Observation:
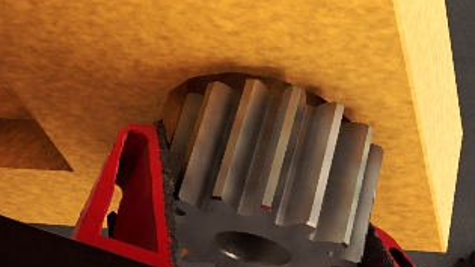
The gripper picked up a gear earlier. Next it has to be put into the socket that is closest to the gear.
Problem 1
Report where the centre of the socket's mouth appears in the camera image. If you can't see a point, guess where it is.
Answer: (262, 141)
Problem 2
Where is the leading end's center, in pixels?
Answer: (281, 136)
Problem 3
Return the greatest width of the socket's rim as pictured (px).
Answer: 210
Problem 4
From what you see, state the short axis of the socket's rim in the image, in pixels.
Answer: 115
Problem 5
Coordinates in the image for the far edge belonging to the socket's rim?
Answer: (248, 192)
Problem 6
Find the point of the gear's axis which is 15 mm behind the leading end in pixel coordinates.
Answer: (264, 201)
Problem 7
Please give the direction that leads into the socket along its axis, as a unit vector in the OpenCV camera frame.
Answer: [0.19, -0.81, 0.55]
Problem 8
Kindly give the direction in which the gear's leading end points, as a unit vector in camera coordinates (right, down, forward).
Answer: [0.20, -0.86, 0.46]
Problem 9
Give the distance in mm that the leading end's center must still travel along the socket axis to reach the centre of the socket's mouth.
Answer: 2.4 mm
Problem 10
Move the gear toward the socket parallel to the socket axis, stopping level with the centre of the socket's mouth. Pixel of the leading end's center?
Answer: (284, 127)
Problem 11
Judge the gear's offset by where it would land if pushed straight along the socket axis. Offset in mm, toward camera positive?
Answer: 7.3 mm
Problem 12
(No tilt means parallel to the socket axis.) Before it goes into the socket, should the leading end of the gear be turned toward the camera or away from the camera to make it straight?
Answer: away
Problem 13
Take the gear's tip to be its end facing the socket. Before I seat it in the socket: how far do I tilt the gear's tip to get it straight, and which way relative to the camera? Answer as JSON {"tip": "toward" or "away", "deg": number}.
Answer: {"tip": "away", "deg": 6}
